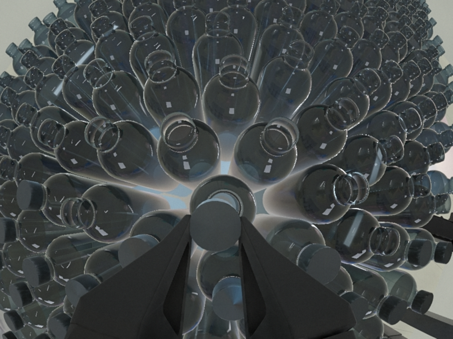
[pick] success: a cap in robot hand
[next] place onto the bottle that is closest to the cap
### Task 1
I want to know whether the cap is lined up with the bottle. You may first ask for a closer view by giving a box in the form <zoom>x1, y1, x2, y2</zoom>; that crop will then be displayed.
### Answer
<zoom>150, 150, 260, 260</zoom>
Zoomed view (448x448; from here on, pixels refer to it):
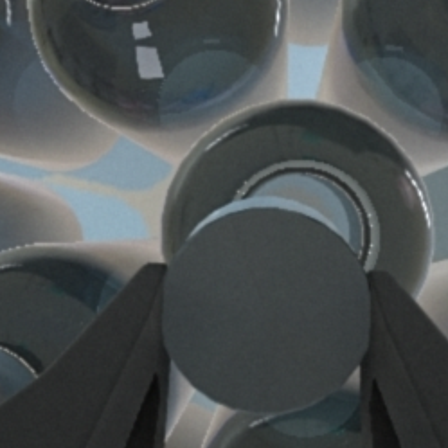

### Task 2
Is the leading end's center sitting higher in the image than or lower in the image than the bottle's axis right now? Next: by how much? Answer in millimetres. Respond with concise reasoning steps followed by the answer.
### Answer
Leading end at [266, 289], bottle at [302, 237]
Gap along the axis ≈ 5.1 mm
Pushed straight on, it lands at [267, 287]
Its miss has a component of 50.1 px toward the bottom of the picture
Scale that way ≈ 6.42 px/mm
Offset = 50.1 / 6.42 = 7.8 mm
=> Lower, 7.8 mm

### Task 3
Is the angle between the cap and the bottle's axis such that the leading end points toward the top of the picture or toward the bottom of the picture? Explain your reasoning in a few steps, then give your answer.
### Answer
Leading end at [266, 289]
10 mm back along its center line: [266, 303]
If it were straight, that would be at [265, 295]
The difference has a component of 8.8 px toward the bottom of the picture
At about 7.24 px/mm, that's 8.8 / 7.24 = 1.2 mm
Its rear end leans asin(1.2 / 10) = 7° that way, so its leading end points toward the top of the picture
=> Up

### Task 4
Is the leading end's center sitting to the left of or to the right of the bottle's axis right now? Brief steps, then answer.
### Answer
Leading end at [266, 289], bottle at [302, 237]
Gap along the axis ≈ 5.1 mm
Pushed straight on, it lands at [267, 287]
Its miss has a component of 34.6 px to the left
Scale that way ≈ 6.48 px/mm
Offset = 34.6 / 6.48 = 5.3 mm
=> Left

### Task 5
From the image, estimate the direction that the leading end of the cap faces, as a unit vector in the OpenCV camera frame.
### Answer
[-0.05, 0.06, 1.00]
